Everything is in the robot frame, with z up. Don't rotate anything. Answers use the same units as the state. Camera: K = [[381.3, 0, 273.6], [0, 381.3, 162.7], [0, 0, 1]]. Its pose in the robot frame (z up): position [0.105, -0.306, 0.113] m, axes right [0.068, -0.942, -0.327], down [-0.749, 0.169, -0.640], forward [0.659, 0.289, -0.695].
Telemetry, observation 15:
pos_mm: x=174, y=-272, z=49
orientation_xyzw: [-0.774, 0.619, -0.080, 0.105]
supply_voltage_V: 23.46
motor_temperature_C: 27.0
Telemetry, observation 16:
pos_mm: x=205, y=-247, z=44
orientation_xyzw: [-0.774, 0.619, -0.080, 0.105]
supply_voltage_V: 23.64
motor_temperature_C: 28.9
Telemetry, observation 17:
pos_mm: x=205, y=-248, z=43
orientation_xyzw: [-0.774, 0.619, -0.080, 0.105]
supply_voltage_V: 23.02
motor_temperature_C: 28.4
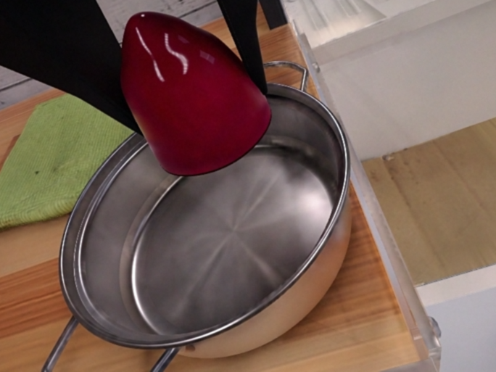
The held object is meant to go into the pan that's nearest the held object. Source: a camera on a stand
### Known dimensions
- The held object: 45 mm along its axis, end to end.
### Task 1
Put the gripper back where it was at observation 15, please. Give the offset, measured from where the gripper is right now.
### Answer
x=-31, y=-24, z=6

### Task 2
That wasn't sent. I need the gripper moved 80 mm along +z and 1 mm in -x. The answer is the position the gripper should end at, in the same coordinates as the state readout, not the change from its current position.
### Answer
x=204, y=-248, z=123

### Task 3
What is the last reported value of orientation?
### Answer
[-0.774, 0.619, -0.080, 0.105]

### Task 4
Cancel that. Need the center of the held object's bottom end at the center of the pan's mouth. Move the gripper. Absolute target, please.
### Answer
x=185, y=-244, z=41
